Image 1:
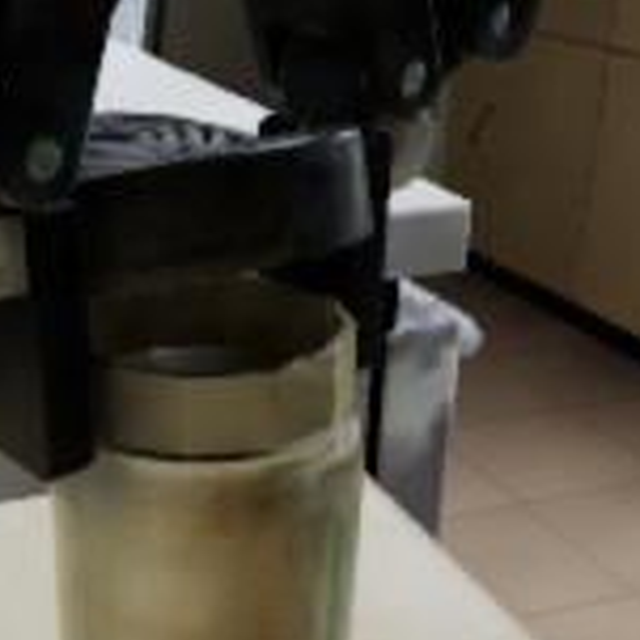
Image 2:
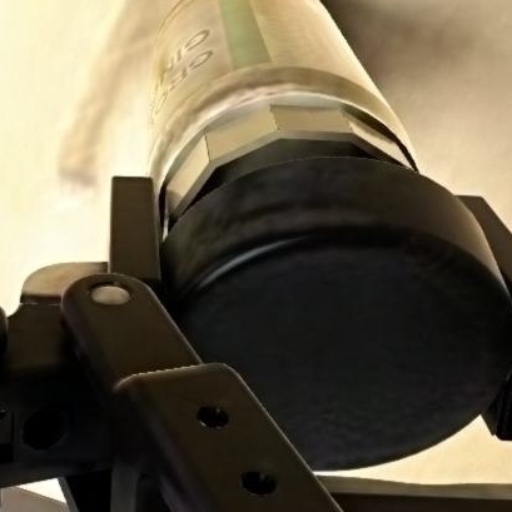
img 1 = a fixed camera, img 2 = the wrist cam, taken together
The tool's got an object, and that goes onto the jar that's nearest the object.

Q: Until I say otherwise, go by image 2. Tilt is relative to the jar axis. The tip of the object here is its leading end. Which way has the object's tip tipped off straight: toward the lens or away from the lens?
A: Toward the lens, by 14°.

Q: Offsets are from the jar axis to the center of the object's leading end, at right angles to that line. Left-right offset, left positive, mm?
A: -1 mm

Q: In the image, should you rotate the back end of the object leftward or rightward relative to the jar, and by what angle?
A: Rightward, 5°

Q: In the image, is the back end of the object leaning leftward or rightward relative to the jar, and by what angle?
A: Leftward, 5°
